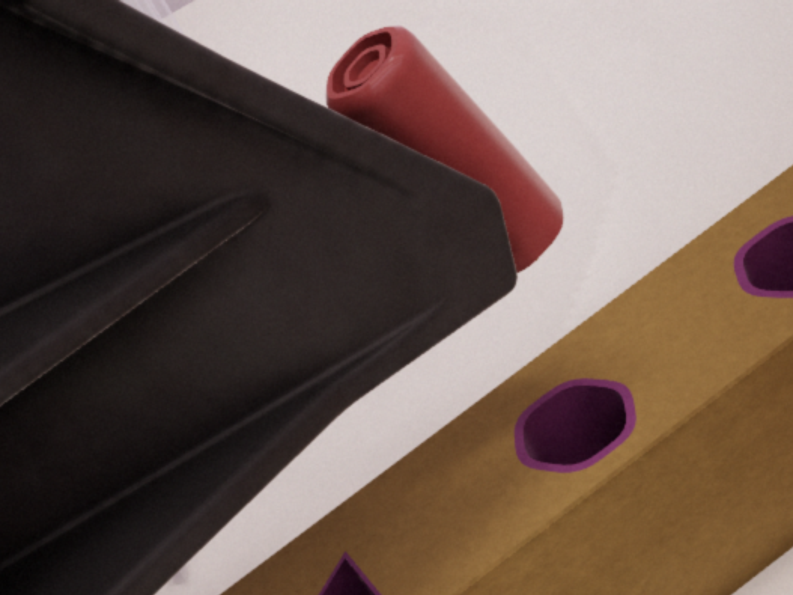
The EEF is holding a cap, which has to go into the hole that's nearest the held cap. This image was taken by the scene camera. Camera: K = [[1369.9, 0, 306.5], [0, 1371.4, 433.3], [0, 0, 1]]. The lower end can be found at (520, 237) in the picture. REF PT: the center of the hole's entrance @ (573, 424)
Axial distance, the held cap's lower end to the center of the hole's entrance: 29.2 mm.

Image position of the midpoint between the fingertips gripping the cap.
(467, 225)
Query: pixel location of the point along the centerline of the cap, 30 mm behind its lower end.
(364, 66)
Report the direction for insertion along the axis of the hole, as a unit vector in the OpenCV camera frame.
[0.44, 0.67, 0.60]
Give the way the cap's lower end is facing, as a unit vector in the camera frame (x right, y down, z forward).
[0.64, 0.53, 0.56]
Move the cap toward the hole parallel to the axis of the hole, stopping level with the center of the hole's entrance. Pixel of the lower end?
(598, 404)
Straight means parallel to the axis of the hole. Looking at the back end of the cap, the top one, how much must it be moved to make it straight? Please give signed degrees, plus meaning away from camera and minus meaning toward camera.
+2°
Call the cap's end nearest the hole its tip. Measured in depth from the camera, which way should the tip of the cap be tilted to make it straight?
Toward the camera
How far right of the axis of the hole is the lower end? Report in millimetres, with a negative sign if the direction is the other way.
4.0
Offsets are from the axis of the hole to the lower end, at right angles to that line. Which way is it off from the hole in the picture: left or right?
Right
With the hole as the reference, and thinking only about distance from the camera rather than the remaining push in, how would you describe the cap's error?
Further from the camera than the target
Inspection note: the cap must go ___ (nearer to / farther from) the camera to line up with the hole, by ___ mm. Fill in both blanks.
Nearer to, 1.5 mm
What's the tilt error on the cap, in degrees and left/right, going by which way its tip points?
14° right
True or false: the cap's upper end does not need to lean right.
false
